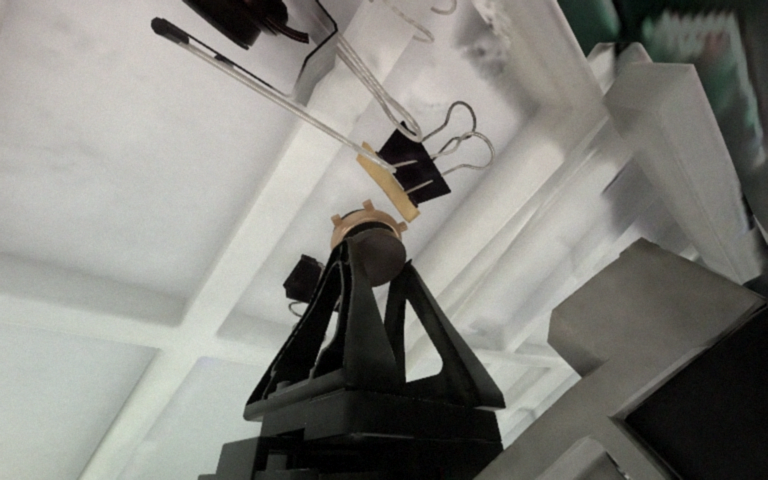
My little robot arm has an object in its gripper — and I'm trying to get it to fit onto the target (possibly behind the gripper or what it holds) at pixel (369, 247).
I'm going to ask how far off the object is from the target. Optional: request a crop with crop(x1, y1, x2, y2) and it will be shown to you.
crop(290, 170, 430, 310)
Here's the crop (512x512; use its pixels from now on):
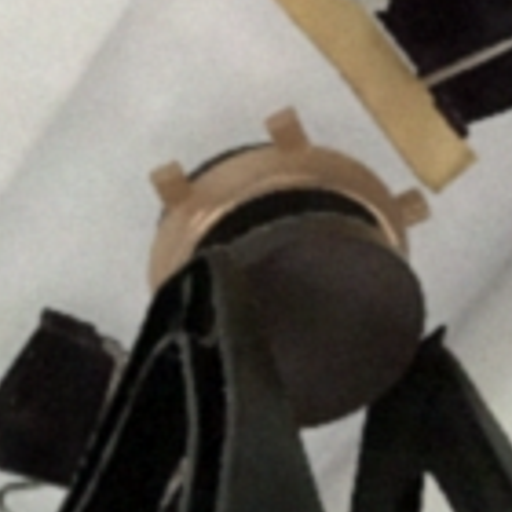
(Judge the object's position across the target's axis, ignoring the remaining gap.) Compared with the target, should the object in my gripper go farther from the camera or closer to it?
It should go farther from the camera.
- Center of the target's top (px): (289, 284)
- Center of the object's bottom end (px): (300, 311)
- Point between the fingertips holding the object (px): (313, 319)
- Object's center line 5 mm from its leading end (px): (309, 332)
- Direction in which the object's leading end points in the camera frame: [-0.30, -0.54, 0.79]
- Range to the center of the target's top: 16.8 cm
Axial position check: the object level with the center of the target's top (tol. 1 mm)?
No
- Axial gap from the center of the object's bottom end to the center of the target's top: 10 mm
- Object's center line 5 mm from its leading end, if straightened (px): (309, 331)
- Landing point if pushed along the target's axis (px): (283, 274)
